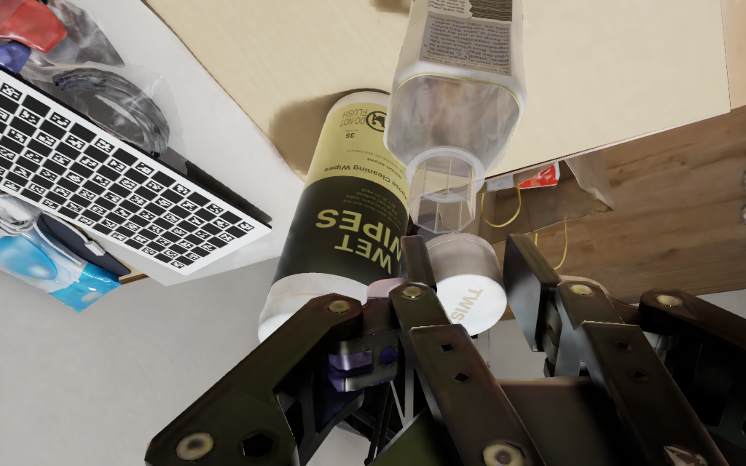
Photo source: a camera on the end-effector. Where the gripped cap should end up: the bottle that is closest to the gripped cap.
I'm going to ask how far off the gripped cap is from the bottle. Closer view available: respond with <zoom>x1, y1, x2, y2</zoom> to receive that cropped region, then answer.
<zoom>360, 170, 560, 370</zoom>
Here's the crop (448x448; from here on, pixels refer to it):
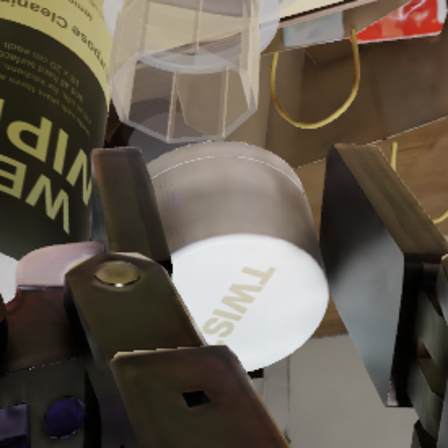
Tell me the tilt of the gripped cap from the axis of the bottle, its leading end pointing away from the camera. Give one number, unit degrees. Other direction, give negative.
+17
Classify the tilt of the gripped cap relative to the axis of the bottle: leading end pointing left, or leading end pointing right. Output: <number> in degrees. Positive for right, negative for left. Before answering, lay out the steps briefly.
Leading end at (208, 218)
20 mm back along its center line: (230, 301)
If it were straight, that would be at (200, 324)
The difference has a component of 27.2 px right
At about 6.65 px/mm, that's 27.2 / 6.65 = 4.1 mm
Its back end leans asin(4.1 / 20) = 12° that way, so its leading end points left
Final answer: -12
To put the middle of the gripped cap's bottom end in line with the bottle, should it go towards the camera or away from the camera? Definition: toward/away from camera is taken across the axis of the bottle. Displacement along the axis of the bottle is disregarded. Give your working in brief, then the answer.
Leading end at (208, 218), bottle at (182, 97)
Gap along the axis ≈ 23.1 mm
Pushed straight on, it lands at (216, 112)
Its miss has a component of 12.3 px away from the camera
Scale that way ≈ 3.69 px/mm
Offset = 12.3 / 3.69 = 3.3 mm
Final answer: towards
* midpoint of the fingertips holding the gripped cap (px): (227, 207)
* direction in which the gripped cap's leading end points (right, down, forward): [-0.04, -0.57, 0.82]
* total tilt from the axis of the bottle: 20°
